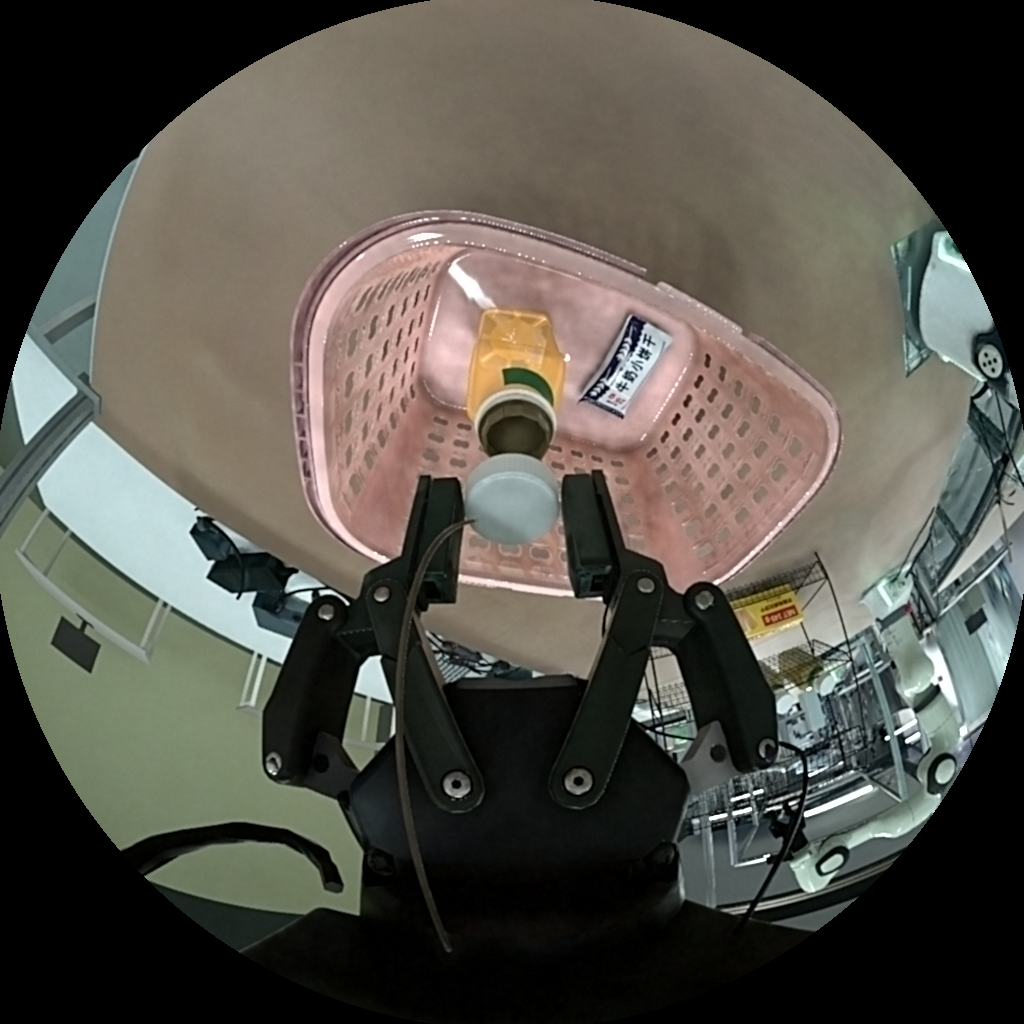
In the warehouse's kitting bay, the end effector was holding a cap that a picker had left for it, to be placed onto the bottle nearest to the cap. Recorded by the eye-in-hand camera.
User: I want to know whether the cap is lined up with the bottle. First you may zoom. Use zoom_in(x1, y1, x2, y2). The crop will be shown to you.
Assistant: zoom_in(400, 380, 610, 590)
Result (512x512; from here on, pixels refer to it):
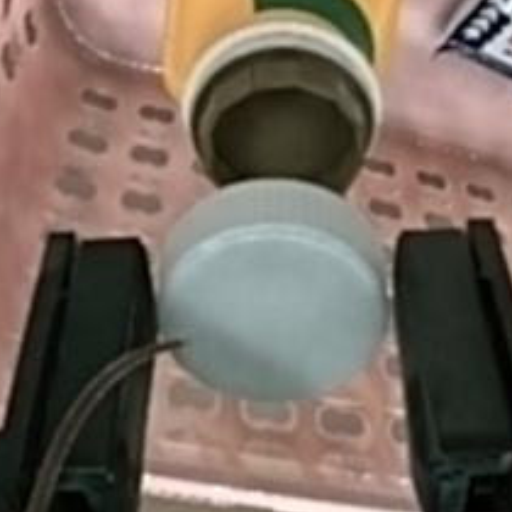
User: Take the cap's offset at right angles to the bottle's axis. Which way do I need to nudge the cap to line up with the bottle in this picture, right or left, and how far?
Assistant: Right, 2.6 mm
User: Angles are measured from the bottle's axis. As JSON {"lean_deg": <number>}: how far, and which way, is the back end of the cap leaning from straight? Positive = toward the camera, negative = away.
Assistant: {"lean_deg": 5.2}
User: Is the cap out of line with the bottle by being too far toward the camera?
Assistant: No
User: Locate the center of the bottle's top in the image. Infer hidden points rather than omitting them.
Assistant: [283, 152]
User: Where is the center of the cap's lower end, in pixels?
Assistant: [272, 275]
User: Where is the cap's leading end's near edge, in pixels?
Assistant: [269, 178]
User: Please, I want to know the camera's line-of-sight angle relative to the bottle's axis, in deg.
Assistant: 35.1 degrees
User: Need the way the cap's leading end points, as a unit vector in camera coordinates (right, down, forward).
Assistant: [0.00, -0.66, 0.75]
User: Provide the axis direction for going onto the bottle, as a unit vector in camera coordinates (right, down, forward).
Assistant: [-0.01, -0.72, 0.69]
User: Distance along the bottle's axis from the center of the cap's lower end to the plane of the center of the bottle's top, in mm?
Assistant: 32.3 mm
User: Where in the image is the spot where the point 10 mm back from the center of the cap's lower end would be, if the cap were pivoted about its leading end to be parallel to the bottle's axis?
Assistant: [273, 317]
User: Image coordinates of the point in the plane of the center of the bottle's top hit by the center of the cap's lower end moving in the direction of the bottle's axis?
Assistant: [270, 164]
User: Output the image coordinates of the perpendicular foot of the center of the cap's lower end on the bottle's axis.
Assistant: [287, 262]
